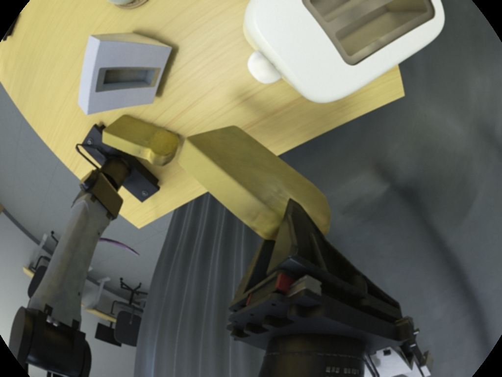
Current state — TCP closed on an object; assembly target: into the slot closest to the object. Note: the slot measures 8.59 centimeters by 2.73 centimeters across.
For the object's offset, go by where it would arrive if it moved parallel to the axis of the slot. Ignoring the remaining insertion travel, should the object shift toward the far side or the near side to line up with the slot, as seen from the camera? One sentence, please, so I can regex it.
It should shift toward the far side.
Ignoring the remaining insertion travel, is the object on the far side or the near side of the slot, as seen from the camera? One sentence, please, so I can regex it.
It is on the near side.
